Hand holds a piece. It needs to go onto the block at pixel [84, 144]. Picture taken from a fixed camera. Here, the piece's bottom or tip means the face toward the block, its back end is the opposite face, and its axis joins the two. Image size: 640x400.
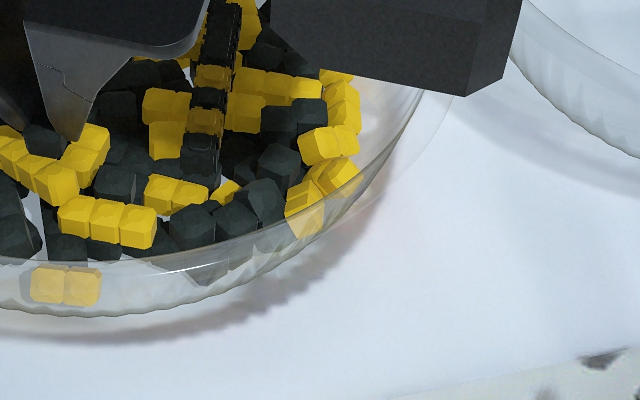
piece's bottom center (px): x=57, y=114
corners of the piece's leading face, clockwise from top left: x=53, y=70, x=89, y=77, x=61, y=160, x=24, y=153
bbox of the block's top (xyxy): [59, 120, 108, 168]
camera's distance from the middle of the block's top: 32.5 cm
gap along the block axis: 7.9 mm
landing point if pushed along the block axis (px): x=59, y=138

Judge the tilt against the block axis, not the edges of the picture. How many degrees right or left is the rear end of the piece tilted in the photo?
4° left.

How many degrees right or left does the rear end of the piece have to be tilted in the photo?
4° right.

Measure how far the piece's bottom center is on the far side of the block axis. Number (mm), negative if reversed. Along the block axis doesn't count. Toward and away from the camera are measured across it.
2.3

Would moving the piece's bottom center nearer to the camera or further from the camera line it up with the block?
nearer

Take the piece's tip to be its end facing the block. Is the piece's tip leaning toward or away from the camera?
It's leaning away from the camera.

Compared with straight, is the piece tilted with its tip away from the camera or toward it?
It's tilted with its tip away from the camera.

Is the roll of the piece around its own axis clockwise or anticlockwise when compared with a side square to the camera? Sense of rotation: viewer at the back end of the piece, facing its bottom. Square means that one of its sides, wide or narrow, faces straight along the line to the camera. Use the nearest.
clockwise

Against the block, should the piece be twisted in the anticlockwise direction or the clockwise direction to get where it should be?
clockwise

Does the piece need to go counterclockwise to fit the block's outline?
No
